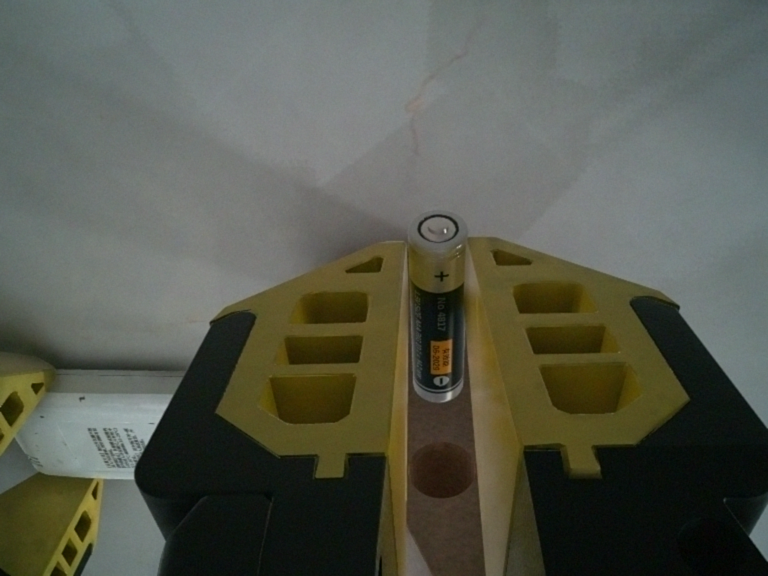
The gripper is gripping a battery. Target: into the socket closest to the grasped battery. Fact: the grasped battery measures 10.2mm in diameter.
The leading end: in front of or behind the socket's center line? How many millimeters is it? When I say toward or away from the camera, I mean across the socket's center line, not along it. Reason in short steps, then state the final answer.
Leading end at (438,384), socket at (441,469)
Gap along the axis ≈ 34.1 mm
Pushed straight in, it lands at (442,480)
Its miss has a component of 11.4 px toward the viewer
Scale that way ≈ 3.58 px/mm
Offset = 11.4 / 3.58 = 3.2 mm
So: in front, 3.2 mm

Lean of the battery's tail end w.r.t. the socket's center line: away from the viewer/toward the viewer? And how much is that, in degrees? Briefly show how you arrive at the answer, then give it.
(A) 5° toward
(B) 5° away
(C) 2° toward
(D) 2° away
If it were straight, the battery would be seen about 41° from end-on
It's seen about 36° from end-on
Its tail end leans 41 - 36 = 5° toward the viewer, so its leading end points away from the viewer
So: A

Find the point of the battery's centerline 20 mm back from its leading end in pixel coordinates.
(438,320)

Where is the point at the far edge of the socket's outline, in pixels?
(440,441)

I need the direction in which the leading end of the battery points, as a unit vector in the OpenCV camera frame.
[0.05, 0.68, 0.73]

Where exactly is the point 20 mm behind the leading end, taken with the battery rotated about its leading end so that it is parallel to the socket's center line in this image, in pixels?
(434,314)

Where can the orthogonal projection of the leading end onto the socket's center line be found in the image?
(436,372)

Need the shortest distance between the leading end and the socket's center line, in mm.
3.2 mm
